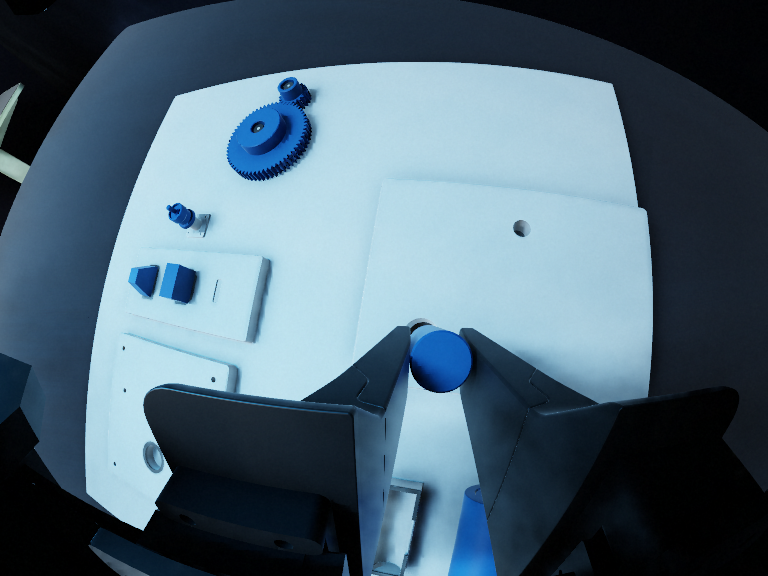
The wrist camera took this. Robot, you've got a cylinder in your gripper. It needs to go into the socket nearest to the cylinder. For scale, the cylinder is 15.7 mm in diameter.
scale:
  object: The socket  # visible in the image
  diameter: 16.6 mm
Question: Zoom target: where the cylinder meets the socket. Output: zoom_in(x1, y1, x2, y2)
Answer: zoom_in(370, 290, 480, 400)
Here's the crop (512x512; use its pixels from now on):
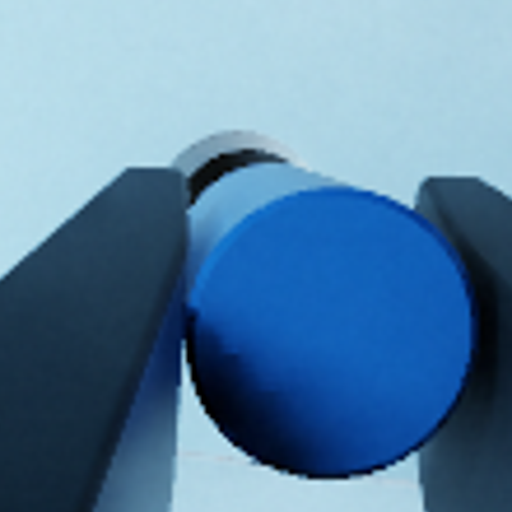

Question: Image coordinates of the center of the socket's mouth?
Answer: (237, 215)

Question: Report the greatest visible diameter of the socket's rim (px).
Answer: 169 px

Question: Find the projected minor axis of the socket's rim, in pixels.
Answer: 165 px

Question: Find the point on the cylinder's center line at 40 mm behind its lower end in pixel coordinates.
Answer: (317, 316)

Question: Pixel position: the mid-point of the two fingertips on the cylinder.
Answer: (274, 246)

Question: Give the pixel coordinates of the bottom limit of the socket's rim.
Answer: (238, 299)

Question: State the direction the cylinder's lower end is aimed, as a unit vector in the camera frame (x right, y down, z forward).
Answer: [0.06, 0.08, 1.00]

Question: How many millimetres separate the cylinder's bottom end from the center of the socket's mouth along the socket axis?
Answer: Can't tell exactly from nearly end-on: roughly 15 to 32 mm. A side view would settle it.

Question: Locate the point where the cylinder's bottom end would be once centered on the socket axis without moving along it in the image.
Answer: (211, 185)

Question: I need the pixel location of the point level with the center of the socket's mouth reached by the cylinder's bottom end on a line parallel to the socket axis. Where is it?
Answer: (288, 275)

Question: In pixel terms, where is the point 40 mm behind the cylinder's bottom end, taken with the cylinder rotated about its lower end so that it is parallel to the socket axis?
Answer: (231, 215)

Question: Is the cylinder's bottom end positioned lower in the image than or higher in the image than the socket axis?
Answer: Lower

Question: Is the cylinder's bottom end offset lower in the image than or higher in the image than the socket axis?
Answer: Lower

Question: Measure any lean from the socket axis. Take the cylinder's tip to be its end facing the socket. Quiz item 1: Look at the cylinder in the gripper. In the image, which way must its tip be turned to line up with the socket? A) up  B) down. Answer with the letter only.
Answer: B

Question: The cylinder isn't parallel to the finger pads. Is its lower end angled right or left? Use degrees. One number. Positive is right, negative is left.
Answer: 1

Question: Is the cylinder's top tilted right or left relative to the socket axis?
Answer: Right

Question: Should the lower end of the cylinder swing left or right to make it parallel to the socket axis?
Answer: Right
